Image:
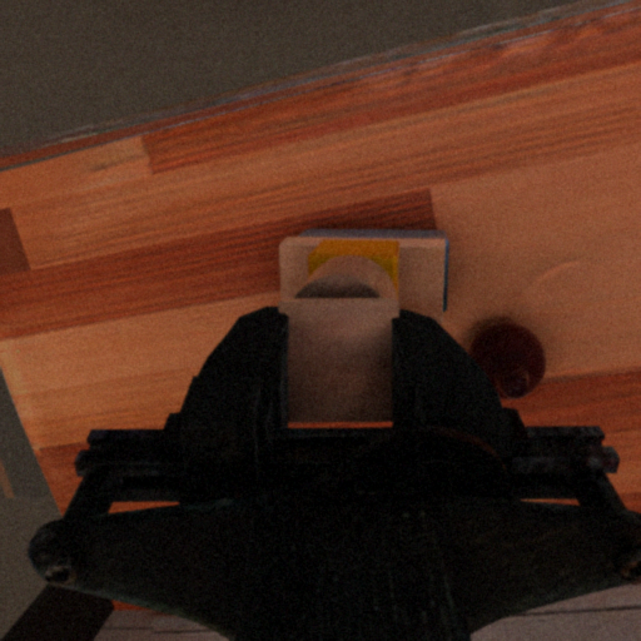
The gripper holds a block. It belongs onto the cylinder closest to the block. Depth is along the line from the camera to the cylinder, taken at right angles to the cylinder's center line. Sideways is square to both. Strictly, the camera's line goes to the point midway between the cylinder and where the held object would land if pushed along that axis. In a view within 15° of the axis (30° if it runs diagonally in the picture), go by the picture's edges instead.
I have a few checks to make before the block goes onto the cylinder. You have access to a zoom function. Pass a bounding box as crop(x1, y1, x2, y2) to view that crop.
crop(240, 230, 470, 460)
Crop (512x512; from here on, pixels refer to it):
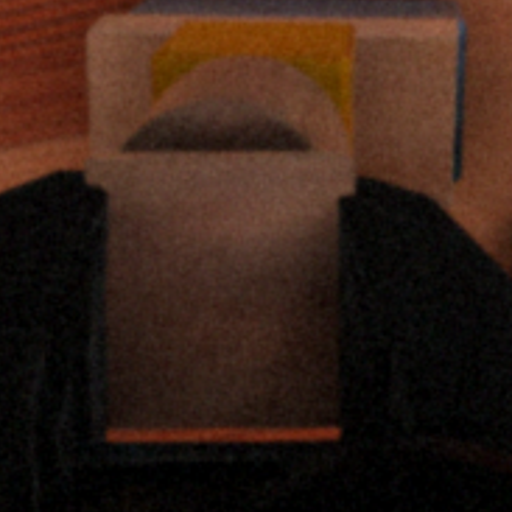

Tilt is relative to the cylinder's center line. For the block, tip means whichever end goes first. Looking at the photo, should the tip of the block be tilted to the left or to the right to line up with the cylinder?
To the right.

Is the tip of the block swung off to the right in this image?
No.

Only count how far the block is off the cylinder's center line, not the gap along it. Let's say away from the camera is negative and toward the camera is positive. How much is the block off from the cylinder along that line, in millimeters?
-4.7 mm

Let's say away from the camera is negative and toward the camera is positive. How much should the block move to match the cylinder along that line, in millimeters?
+4.7 mm

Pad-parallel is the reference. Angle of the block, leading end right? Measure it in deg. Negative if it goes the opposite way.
0

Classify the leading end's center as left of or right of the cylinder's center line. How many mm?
right, 2.8 mm

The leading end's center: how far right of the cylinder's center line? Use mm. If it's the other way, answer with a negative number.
2.8

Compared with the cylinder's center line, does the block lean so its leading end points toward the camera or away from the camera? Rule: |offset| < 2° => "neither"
away

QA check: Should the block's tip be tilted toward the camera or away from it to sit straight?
The tip should be tilted 14° toward the camera.
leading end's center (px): (219, 276)
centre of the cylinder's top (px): (218, 218)
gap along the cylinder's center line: 5.5 mm
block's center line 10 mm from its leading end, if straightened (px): (207, 306)
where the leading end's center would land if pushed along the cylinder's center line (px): (225, 260)
